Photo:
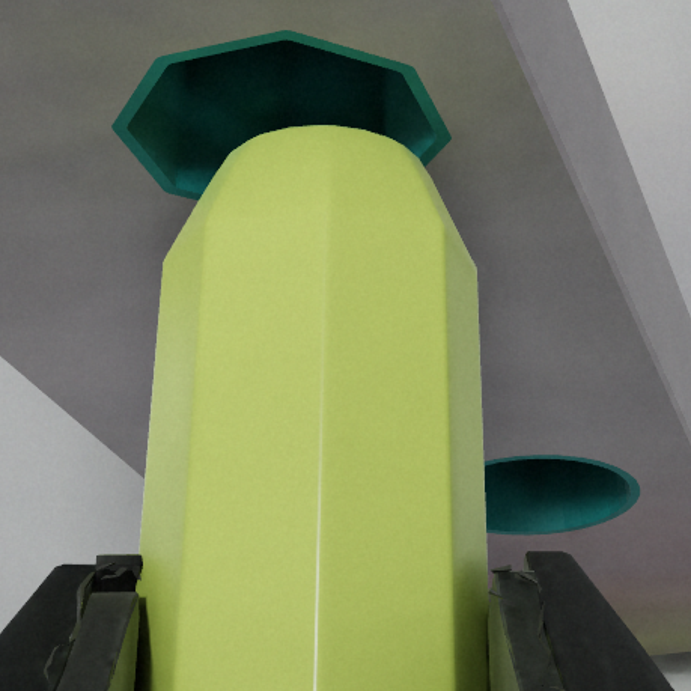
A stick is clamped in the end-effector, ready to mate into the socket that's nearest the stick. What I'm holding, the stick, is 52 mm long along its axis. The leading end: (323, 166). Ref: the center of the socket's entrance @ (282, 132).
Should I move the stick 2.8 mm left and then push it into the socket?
Not yet. Tilt the stick's tail end 7° to the near side, pivoting on its leading end. Then make that move, and guide it straight in.
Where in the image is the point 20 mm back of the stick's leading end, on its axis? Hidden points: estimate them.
(316, 477)
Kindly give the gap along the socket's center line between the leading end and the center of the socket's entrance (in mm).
2.3 mm
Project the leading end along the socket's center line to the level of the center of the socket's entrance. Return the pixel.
(324, 137)
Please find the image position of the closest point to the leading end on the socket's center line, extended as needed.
(281, 161)
